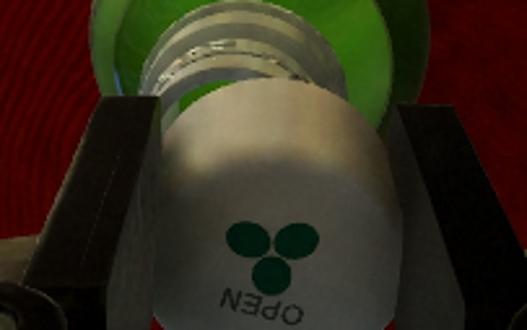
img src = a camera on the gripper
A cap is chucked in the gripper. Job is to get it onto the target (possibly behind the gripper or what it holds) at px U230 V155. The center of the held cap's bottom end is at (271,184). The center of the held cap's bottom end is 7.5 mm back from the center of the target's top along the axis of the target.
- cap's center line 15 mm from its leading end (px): (272,256)
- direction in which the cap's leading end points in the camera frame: [0.04, -0.30, 0.95]
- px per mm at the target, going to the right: 7.5
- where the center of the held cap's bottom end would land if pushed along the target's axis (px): (273,160)
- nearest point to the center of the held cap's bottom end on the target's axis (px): (225,179)
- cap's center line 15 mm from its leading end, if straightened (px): (264,244)
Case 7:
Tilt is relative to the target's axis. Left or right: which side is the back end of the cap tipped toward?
Right
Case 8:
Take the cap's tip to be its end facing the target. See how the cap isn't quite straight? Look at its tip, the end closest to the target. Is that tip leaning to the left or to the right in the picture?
Left
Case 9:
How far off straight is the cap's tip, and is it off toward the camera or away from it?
5°, toward the camera
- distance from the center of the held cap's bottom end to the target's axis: 6 mm
